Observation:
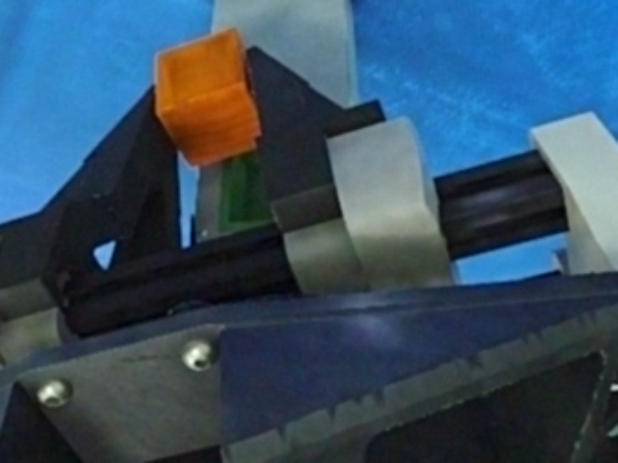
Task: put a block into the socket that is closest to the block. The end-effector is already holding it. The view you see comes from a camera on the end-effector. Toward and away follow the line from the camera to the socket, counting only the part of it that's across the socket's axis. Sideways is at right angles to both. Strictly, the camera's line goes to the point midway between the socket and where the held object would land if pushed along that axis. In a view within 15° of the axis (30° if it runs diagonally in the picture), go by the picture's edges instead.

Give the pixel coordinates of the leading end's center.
[227, 125]

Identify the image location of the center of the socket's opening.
[274, 177]

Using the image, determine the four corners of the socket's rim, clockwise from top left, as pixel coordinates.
[233, 142], [318, 134], [320, 216], [228, 222]

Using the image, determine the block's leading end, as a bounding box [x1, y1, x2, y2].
[186, 84, 274, 170]

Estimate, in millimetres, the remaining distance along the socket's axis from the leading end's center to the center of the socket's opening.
10.6 mm

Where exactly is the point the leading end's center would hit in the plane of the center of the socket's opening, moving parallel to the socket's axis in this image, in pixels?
[237, 144]

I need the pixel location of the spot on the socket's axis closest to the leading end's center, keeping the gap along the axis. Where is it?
[265, 159]

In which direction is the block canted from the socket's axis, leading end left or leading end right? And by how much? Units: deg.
0°

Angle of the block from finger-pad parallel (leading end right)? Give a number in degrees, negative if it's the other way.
0

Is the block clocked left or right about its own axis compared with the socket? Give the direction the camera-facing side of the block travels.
Right

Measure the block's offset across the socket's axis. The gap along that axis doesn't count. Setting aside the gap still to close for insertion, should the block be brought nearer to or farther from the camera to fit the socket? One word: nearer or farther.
nearer

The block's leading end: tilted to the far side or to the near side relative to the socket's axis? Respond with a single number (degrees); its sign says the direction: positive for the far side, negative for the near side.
-10

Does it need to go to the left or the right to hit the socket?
right

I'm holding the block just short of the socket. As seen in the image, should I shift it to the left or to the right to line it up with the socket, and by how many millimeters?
To the right, 5.4 mm

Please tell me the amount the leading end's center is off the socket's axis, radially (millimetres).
17.2 mm
